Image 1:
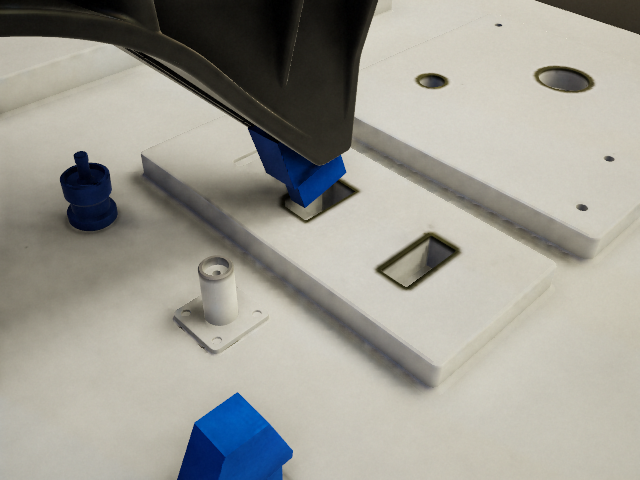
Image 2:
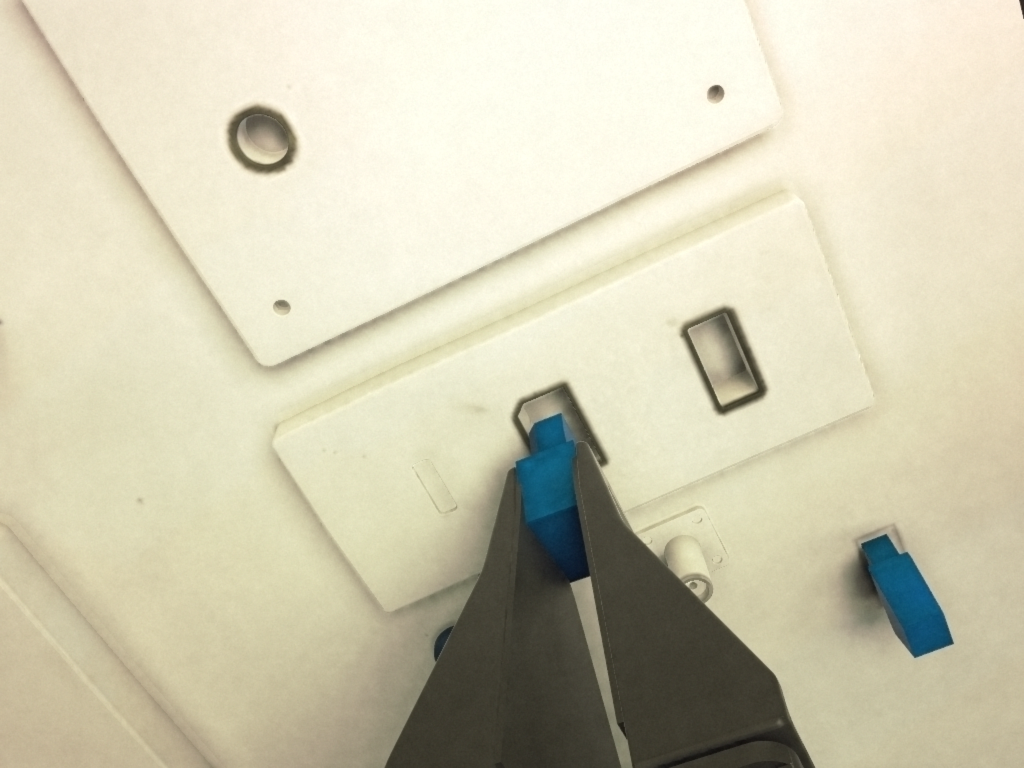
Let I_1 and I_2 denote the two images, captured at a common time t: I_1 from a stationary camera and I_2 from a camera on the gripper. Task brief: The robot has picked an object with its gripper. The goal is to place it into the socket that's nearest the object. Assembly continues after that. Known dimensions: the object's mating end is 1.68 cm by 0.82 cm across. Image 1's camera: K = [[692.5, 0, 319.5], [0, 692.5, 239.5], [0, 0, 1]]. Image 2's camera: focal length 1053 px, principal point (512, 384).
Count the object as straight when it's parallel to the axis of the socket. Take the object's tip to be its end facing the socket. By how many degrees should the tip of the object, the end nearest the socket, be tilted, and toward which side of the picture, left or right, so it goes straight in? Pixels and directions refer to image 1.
14.6° to the left
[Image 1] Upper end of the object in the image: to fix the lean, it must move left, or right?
right
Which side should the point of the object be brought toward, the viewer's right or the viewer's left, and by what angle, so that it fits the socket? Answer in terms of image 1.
The viewer's left, 14.6°
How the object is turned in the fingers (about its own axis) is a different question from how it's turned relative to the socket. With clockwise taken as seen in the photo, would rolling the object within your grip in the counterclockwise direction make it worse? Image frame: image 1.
No
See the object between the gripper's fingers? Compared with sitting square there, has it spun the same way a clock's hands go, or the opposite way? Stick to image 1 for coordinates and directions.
It has spun the same way as a clock's hands, by 1.6°.
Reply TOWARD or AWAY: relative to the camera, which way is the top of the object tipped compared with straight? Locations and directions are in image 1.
TOWARD
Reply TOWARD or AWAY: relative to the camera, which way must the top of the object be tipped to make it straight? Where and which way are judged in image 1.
AWAY
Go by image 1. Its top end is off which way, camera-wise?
Toward the camera.
